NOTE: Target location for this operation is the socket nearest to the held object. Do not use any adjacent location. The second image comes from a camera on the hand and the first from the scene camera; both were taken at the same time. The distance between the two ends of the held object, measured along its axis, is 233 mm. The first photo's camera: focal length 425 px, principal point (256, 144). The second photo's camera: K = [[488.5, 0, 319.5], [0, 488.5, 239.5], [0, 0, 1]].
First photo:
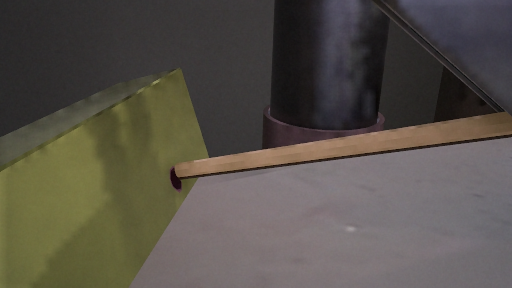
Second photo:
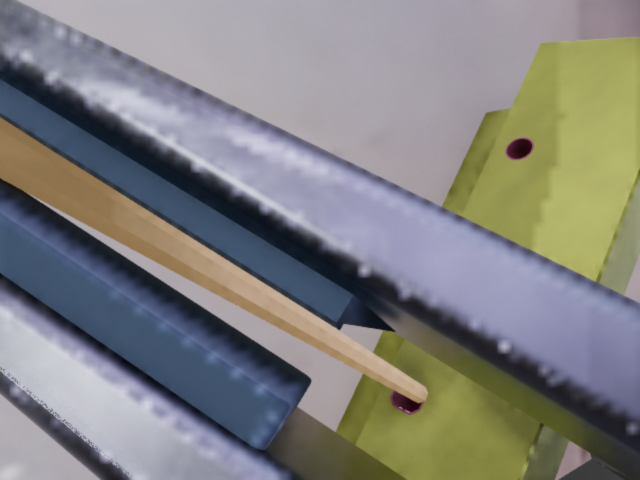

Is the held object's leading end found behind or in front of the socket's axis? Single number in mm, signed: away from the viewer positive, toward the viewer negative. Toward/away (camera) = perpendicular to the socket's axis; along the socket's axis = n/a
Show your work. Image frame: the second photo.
The second photo: leading end at (417, 393), socket at (407, 396)
The first photo: leading end at (177, 172), socket at (175, 180)
Let g be the gap along the axis, d the offset away from the second photo's camera, and s the offset downward in the second photo
s ≈ -1.9 mm
In the second photo it looks -1.9 mm out along the axis: 0.46 g + 0.89 d + 0.01 s = -1.9
In the first photo it looks 1.0 mm out along the axis: 0.92 g + 0.14 d + 0.37 s = 1.0
Solving: g = 2.4 mm, d = -3.3 mm
Answer: -3.3
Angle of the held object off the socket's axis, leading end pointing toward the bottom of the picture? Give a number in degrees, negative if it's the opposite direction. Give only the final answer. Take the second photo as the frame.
+1
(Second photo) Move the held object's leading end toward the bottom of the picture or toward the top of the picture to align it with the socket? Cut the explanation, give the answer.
Down
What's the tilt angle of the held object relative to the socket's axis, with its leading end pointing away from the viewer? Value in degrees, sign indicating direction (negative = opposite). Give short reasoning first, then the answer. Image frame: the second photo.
Leading end at (417, 393)
50 mm back along its center line: (295, 321)
If it were straight, that would be at (301, 331)
The difference has a component of 10.6 px away from the viewer
At about 4.18 px/mm, that's 10.6 / 4.18 = 2.5 mm
Its tail end leans asin(2.5 / 50) = 3° that way, so its leading end points toward the viewer
Answer: -3
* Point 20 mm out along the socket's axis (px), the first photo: (233, 168)
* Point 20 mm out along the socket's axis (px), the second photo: (370, 377)
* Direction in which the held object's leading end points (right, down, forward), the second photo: [0.58, 0.47, 0.67]
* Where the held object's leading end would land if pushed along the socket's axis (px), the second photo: (421, 395)
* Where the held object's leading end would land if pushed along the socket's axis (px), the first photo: (170, 173)
